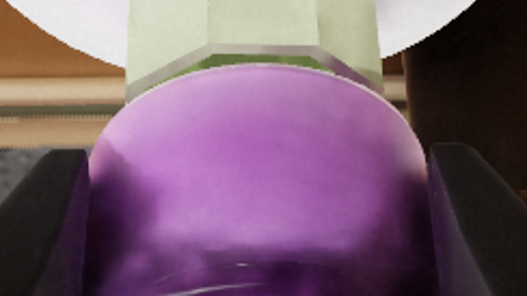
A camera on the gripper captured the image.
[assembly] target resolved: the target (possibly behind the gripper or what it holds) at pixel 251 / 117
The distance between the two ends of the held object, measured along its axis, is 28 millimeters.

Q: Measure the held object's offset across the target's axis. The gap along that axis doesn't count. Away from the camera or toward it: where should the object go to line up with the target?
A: Toward it
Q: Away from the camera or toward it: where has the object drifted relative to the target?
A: Away from it
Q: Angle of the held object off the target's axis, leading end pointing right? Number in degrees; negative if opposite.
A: 0
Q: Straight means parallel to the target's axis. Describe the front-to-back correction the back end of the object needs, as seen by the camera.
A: Leaning away from the camera
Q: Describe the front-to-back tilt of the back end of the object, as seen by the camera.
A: Leaning toward the camera
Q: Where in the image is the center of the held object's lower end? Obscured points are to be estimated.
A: [256, 169]
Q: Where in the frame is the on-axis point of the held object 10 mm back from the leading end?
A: [259, 274]
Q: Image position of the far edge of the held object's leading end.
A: [258, 267]
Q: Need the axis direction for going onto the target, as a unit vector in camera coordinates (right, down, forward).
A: [-0.03, -0.76, 0.65]
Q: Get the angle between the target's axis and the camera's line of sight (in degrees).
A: 57 degrees
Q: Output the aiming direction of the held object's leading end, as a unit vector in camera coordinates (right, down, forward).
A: [-0.03, -0.68, 0.74]
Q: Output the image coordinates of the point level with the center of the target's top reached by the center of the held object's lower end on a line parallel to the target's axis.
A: [254, 127]
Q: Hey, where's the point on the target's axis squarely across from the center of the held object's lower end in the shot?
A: [252, 159]
